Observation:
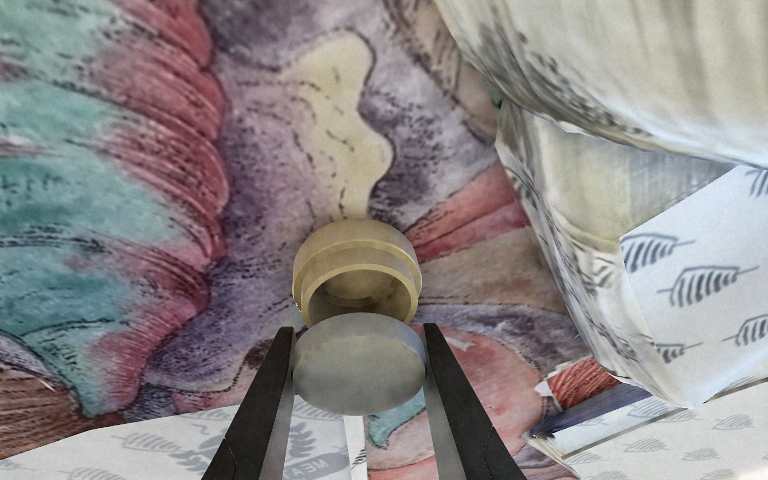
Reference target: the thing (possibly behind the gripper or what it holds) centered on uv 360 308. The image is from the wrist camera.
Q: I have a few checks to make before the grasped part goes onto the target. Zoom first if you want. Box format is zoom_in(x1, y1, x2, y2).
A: zoom_in(240, 230, 460, 450)
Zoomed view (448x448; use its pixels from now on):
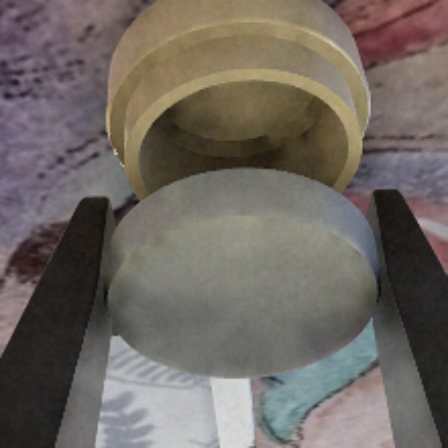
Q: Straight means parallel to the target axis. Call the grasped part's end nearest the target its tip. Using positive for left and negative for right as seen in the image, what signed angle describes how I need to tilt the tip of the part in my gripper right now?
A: 3°
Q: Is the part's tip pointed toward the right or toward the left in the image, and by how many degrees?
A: Toward the right, 3°
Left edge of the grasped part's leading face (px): (109, 267)
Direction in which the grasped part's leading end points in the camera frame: [-0.06, -0.61, 0.79]
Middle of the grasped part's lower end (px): (243, 257)
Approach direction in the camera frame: [-0.12, -0.61, 0.78]
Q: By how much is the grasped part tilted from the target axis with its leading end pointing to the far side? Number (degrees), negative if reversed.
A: +1
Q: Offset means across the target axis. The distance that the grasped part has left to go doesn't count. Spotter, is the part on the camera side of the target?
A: No
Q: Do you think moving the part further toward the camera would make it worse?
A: No
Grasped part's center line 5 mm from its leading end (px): (243, 286)
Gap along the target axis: 4.4 mm
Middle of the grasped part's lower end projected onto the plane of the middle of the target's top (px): (240, 233)
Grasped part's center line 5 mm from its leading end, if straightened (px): (245, 286)
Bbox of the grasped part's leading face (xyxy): [108, 165, 374, 334]
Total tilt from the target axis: 3°
